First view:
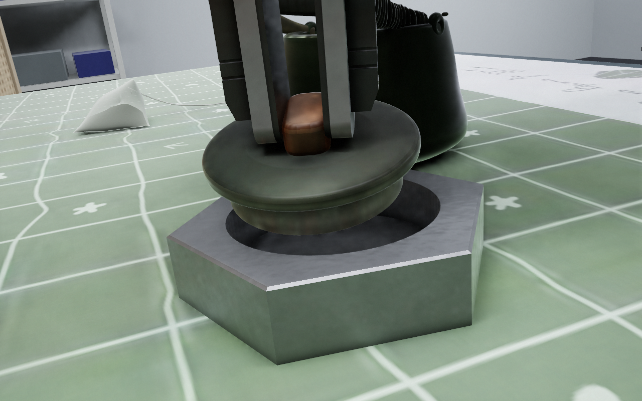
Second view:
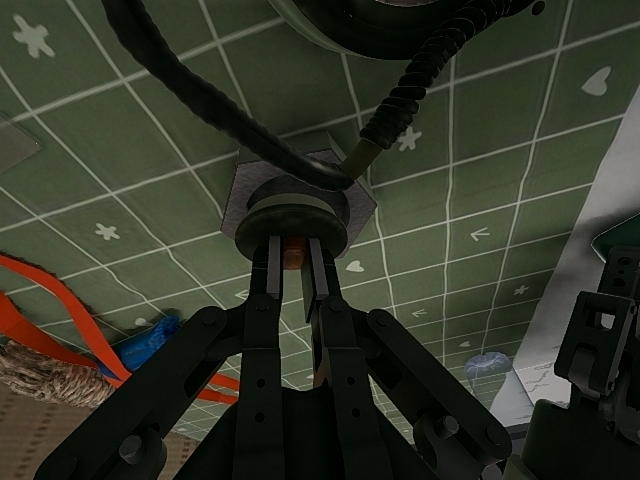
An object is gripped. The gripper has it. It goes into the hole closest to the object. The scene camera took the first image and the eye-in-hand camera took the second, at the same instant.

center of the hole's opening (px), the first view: (331,208)
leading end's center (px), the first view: (316,183)
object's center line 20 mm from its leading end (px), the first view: (306,119)
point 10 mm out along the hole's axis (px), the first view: (328,174)
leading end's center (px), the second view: (292,222)
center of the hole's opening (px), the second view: (298,218)
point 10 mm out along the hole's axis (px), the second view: (299,230)
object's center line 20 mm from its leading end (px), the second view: (292,254)
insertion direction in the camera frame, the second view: [-0.10, -0.69, 0.72]
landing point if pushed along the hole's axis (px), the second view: (291,215)
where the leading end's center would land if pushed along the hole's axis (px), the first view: (318,205)
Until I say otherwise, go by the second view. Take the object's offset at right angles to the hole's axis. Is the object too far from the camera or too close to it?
Too close to the camera, by 3.0 mm.
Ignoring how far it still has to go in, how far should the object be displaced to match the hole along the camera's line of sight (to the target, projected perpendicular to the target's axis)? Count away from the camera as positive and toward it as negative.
+3.0 mm
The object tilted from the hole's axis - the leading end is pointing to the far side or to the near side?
near side
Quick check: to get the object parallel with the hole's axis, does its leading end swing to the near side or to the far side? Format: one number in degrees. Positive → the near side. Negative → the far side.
-13
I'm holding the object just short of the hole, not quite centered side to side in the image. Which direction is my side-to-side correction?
Rightward.
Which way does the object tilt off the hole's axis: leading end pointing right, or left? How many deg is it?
right, 2°
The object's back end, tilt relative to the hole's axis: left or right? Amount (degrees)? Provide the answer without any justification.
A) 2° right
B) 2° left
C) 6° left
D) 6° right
B
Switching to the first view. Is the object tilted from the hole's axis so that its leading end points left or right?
right
